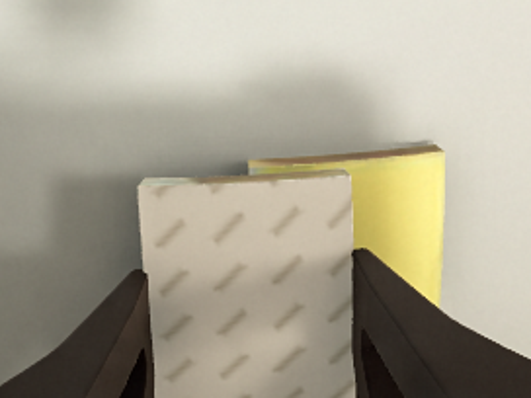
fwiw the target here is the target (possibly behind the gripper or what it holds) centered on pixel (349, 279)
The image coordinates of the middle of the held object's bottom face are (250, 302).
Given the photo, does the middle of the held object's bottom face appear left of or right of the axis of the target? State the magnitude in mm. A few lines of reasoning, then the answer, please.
Leading end at (250, 302), target at (349, 279)
Gap along the axis ≈ 7.7 mm
Pushed straight on, it lands at (250, 284)
Its miss has a component of 98.5 px left
Scale that way ≈ 5.15 px/mm
Offset = 98.5 / 5.15 = 19.1 mm
So: left, 19.1 mm

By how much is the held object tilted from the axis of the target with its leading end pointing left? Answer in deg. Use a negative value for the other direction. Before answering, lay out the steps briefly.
Leading end at (250, 302)
10 mm back along its center line: (251, 322)
If it were straight, that would be at (251, 328)
The difference has a component of 1.3 px right
At about 5.94 px/mm, that's 1.3 / 5.94 = 0.2 mm
Its rear end leans asin(0.2 / 10) = 1° that way, so its leading end points left
So: 1

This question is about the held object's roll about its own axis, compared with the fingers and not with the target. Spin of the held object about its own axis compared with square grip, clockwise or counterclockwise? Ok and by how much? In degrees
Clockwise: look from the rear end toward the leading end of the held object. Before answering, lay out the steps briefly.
Across its leading end, its midline runs from (152, 304) to (348, 294)
Square in the fingers, that would run from (152, 303) to (348, 295)
So it's rolled about 1° counterclockwise
So: counterclockwise, 1°

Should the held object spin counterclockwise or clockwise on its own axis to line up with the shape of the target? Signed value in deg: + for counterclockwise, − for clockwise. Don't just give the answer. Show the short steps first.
Across its leading end, its midline runs from (152, 304) to (348, 294)
Matched to the target, that would run from (152, 303) to (348, 295)
So it's rolled about 1° counterclockwise
So: -1

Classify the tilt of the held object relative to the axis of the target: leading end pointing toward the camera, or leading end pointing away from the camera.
away

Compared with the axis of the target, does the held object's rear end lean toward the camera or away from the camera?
toward
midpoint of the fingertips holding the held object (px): (250, 285)
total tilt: 7°
